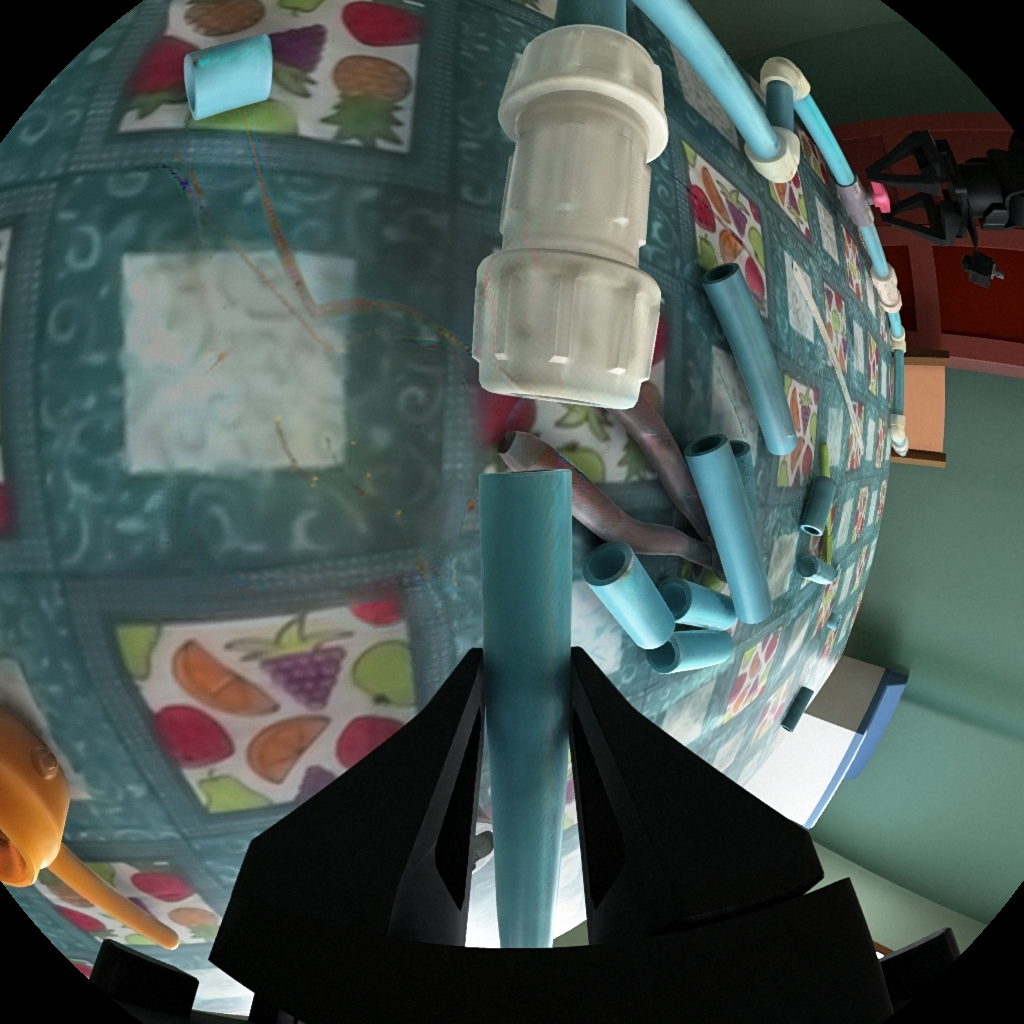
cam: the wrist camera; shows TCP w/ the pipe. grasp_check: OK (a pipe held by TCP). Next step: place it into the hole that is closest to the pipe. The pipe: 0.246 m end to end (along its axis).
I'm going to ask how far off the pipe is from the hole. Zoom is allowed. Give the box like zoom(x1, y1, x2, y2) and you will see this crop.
zoom(320, 310, 750, 740)
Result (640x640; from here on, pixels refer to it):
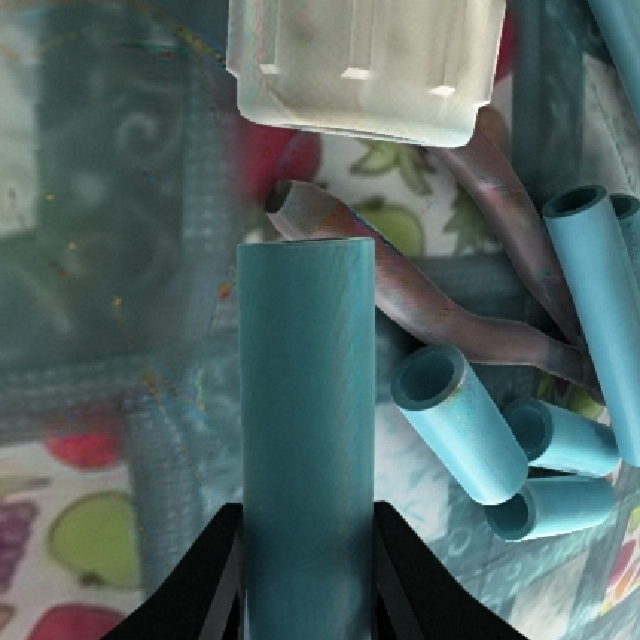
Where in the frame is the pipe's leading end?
[305, 236]
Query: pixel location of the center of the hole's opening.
[354, 132]
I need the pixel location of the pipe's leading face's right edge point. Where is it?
[374, 236]
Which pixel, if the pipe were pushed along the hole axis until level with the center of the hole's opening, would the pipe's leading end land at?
[318, 128]
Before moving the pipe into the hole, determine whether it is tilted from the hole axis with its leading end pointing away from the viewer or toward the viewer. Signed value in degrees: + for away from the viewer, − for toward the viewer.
8
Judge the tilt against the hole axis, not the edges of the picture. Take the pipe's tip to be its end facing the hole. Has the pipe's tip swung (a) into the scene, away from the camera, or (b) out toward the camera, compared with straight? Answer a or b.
a
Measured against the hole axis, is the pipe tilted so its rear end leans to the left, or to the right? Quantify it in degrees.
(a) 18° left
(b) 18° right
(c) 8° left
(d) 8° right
d
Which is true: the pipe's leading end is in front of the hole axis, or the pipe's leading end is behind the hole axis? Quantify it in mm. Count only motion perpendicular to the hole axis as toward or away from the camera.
Hard to tell from this view: probably between 5.0 mm in front and 14.0 mm behind. A closer look or another angle would help.
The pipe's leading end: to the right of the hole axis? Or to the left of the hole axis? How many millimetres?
left, 5.4 mm
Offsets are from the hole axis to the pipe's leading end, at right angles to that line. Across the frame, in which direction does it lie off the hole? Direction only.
left
